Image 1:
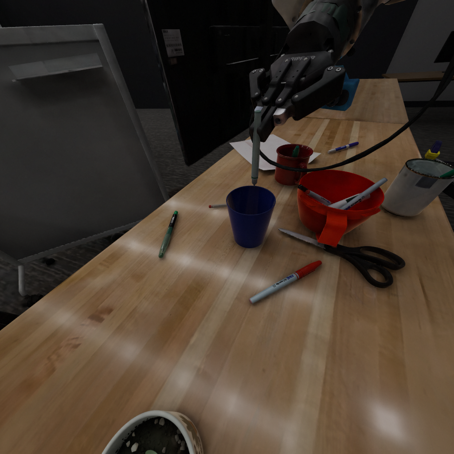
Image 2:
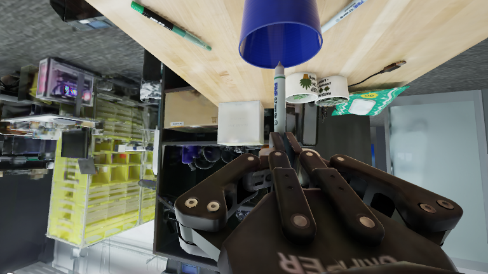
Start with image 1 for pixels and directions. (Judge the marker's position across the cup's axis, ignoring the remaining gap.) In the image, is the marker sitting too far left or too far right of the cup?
Right
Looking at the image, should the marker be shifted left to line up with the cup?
Yes
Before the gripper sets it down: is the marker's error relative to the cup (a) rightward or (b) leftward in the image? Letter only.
a
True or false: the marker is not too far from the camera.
False
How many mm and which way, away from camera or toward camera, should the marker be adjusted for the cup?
10 mm toward the camera.
